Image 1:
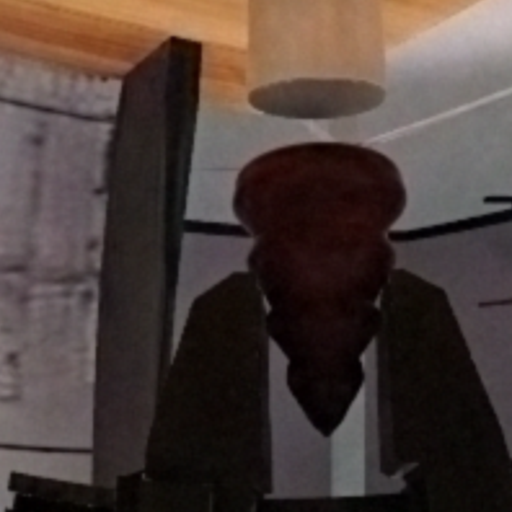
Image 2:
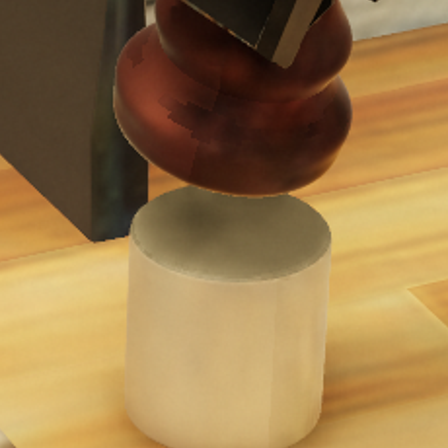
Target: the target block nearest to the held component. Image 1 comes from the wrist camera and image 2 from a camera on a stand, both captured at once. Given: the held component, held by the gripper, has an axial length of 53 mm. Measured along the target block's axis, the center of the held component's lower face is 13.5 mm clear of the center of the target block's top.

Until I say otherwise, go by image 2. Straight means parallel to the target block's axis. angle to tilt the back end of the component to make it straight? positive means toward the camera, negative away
-7°
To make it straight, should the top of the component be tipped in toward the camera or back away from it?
It should be tipped 7 degrees back away from the camera.
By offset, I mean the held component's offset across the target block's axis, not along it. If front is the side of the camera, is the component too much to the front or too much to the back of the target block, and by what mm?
Too much to the back, 1 mm.
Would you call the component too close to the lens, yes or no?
No
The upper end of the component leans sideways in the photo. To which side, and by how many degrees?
Right, 11°
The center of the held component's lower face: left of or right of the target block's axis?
Left
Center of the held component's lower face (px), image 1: (318,169)
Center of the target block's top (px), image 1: (317,102)
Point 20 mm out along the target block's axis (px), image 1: (319,199)
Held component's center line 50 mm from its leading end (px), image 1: (326,422)
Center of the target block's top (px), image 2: (231,228)
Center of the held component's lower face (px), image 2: (221,139)
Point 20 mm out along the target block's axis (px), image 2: (237,102)
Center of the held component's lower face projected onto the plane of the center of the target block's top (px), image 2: (217,223)
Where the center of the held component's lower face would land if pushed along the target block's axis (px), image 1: (316,105)
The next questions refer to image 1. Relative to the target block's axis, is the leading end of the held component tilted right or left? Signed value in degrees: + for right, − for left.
-1
